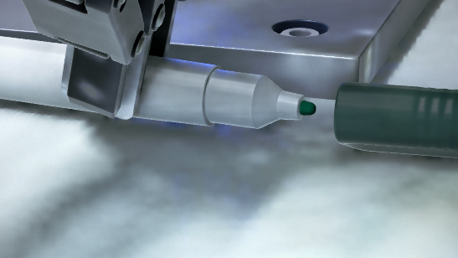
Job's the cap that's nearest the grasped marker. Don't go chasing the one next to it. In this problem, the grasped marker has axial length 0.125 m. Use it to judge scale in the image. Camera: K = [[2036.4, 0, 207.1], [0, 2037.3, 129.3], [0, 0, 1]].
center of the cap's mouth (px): (340, 112)
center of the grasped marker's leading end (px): (315, 109)
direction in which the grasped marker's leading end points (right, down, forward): [0.92, 0.13, -0.36]
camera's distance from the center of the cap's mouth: 56.0 cm
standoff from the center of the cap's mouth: 7.0 mm
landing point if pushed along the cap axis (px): (340, 111)
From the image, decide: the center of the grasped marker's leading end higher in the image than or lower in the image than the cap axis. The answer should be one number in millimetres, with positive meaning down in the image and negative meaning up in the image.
-0.3
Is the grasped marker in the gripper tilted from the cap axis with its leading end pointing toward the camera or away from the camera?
toward
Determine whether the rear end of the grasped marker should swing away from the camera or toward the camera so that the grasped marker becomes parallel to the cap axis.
toward
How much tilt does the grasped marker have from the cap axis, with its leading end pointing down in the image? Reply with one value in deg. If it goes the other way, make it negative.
+3
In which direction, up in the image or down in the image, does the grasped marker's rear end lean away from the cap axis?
up
